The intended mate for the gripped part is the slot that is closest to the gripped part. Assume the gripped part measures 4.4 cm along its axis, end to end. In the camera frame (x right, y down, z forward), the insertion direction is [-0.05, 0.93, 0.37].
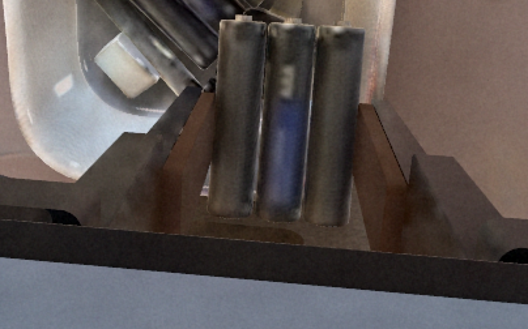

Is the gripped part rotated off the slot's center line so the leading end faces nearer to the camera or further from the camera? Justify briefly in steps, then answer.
If it were straight, the gripped part would be seen about 59° from end-on
It's seen about 73° from end-on
Its rear end leans 73 - 59 = 14° further from the camera, so its leading end points nearer to the camera
=> Nearer

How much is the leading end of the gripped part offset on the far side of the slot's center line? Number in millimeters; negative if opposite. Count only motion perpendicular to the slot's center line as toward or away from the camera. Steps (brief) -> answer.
Leading end at (277, 218), slot at (235, 236)
Gap along the axis ≈ 11.4 mm
Pushed straight in, it lands at (273, 260)
Its miss has a component of 21.5 px nearer to the camera
Scale that way ≈ 2.41 px/mm
Offset = 21.5 / 2.41 = 8.9 mm
=> -8.9
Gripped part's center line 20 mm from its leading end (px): (284, 129)
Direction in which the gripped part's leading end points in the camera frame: [-0.07, 0.99, 0.13]
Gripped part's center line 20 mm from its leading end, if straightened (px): (284, 136)
